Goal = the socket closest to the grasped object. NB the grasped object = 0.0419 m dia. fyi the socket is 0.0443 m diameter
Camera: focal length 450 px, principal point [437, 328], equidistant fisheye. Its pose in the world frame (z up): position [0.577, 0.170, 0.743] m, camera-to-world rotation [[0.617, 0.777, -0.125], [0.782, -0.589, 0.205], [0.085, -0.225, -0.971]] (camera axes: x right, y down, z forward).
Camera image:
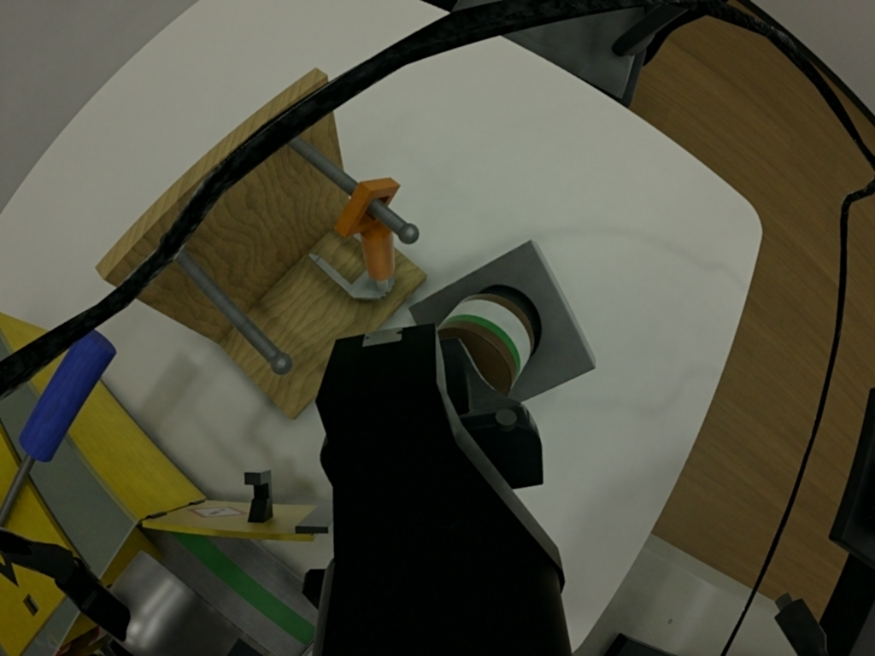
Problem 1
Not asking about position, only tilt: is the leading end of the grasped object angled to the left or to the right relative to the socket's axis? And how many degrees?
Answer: Right, 10°
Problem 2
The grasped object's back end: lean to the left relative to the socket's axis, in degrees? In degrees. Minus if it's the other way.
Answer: 10
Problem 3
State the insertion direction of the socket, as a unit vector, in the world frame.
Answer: [0.00, 0.53, -0.85]
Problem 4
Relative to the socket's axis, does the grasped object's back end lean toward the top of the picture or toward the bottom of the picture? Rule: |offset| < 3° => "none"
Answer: Down
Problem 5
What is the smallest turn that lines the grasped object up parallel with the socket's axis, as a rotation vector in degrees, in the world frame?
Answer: [-24, -10, -6]
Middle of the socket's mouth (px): [497, 328]
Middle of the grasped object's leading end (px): [493, 330]
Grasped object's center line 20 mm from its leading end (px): [477, 354]
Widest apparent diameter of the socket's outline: 88 px
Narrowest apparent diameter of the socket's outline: 84 px
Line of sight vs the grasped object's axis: 40°
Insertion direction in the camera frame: [0.34, -0.12, 0.93]
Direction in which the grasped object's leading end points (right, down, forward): [0.46, -0.52, 0.72]
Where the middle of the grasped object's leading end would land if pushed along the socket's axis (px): [498, 328]
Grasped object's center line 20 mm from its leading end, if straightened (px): [483, 336]
